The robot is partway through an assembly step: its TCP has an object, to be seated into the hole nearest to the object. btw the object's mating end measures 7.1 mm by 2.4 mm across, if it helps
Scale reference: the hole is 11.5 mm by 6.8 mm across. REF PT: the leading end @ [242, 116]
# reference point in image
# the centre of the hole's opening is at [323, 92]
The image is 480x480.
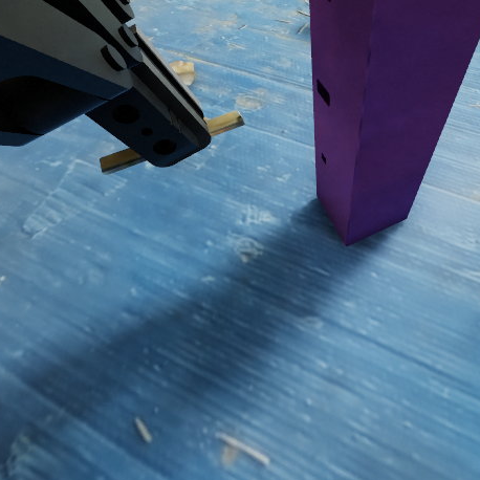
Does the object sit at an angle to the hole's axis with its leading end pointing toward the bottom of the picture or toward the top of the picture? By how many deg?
1° up
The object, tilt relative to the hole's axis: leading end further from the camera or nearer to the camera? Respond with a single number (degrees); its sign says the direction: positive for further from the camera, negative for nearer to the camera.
-4
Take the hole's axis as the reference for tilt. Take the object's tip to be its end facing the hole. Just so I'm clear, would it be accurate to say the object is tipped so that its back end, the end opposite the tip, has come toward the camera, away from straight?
No
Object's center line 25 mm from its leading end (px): [177, 140]
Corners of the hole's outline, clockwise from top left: [316, 77], [329, 94], [329, 108], [317, 90]
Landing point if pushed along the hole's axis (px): [320, 90]
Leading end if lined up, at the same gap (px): [244, 119]
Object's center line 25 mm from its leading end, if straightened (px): [175, 138]
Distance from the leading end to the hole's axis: 3 mm
